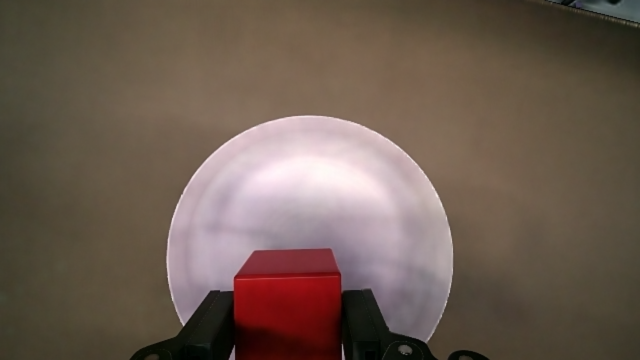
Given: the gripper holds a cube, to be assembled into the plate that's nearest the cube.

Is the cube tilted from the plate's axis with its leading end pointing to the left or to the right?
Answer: left

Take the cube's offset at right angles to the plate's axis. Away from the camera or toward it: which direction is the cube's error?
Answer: Away from the camera.
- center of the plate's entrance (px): x=308, y=256
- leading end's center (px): x=293, y=288
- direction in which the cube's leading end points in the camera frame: [-0.05, 0.00, 1.00]
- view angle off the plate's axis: 14 degrees
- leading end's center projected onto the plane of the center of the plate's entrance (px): x=294, y=284
